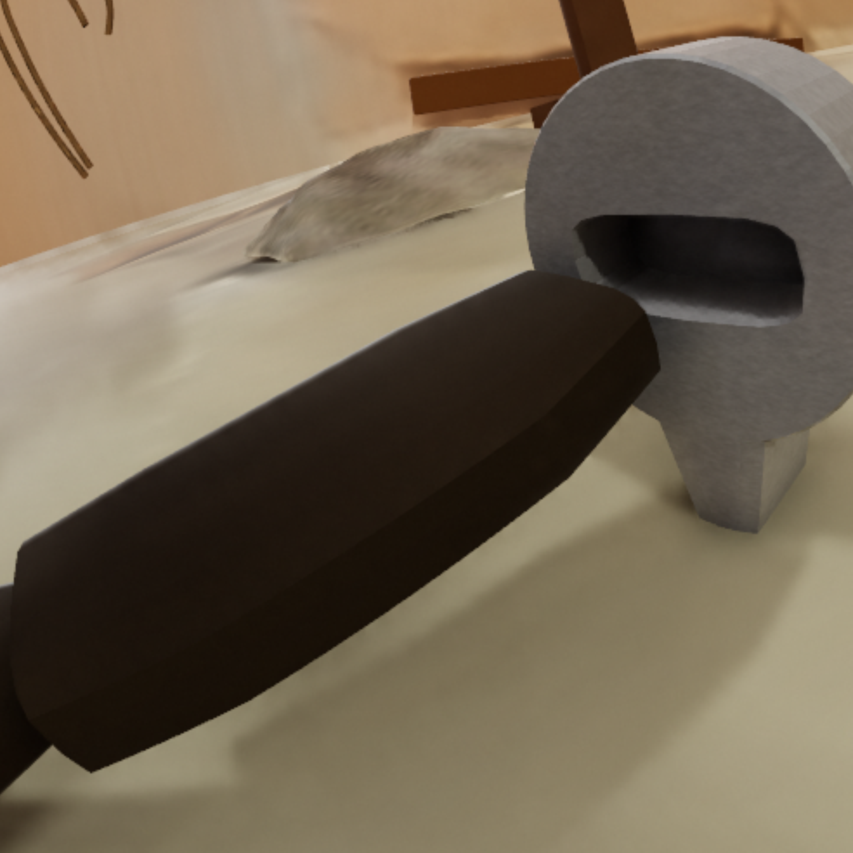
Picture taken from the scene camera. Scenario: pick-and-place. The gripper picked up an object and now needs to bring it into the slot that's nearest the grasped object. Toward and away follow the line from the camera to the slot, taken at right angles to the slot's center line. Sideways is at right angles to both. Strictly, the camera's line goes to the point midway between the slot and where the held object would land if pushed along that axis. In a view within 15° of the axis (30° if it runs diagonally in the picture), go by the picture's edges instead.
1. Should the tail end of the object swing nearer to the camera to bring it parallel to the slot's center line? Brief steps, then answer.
If it were straight, the object would be seen about 50° from end-on
It's seen about 58° from end-on
Its tail end leans 58 - 50 = 8° further from the camera, so its leading end points nearer to the camera
Final answer: Yes
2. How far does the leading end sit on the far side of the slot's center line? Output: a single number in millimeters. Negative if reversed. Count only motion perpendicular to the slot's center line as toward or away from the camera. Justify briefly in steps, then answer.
Leading end at (584, 319), slot at (676, 269)
Gap along the axis ≈ 4.2 mm
Pushed straight in, it lands at (602, 306)
Its miss has a component of 81.8 px further from the camera
Scale that way ≈ 5.27 px/mm
Offset = 81.8 / 5.27 = 15.5 mm
Final answer: 15.5
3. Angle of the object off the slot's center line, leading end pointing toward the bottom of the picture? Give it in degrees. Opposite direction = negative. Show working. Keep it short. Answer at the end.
Leading end at (584, 319)
50 mm back along its center line: (266, 528)
If it were straight, that would be at (268, 524)
The difference has a component of 2.0 px toward the bottom of the picture
At about 9.67 px/mm, that's 2.0 / 9.67 = 0.2 mm
Its tail end leans asin(0.2 / 50) = 0° that way
Final answer: 0
